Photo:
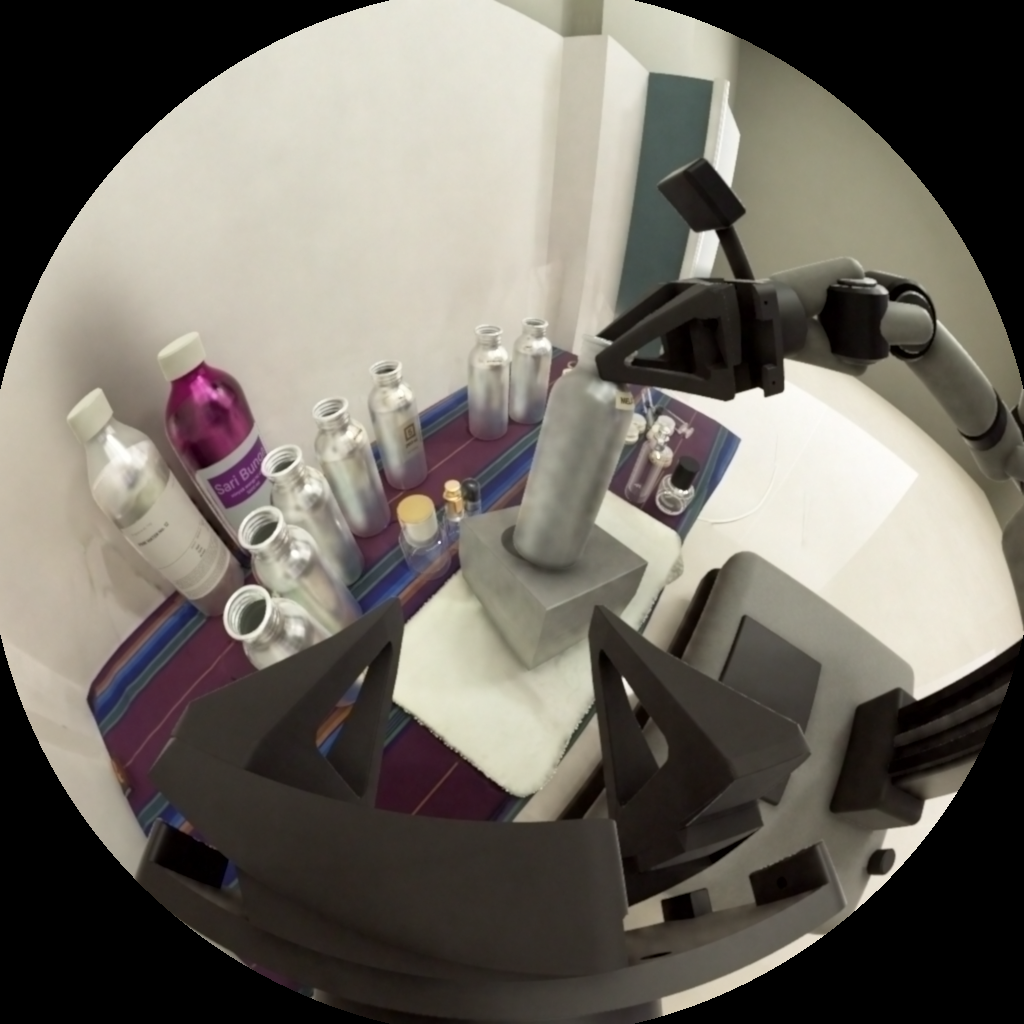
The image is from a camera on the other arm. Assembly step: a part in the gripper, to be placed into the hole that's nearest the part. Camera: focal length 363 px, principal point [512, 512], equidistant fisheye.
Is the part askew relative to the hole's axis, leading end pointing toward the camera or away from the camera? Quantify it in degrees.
away, 1°
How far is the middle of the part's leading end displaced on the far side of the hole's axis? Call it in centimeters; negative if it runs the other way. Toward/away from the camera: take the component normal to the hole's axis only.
-1.00
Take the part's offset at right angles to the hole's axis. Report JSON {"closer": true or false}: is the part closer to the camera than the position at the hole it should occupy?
{"closer": true}
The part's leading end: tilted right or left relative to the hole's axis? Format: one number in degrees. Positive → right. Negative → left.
-6
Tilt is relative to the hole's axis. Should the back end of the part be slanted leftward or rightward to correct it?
It should be slanted leftward.
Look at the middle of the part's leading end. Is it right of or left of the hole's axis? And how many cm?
right, 0.94 cm
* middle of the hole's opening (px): [535, 541]
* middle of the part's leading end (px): [547, 546]
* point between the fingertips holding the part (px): [589, 363]
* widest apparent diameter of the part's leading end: 70 px
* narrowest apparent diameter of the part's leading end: 40 px
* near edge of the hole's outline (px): [530, 562]
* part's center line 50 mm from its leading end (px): [566, 489]
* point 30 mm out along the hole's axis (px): [541, 508]
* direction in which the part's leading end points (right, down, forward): [-0.21, 0.82, 0.52]
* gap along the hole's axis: 0.43 cm
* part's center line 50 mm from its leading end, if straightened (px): [558, 486]
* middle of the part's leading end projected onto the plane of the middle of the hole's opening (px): [546, 551]
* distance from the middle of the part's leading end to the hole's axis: 1.37 cm
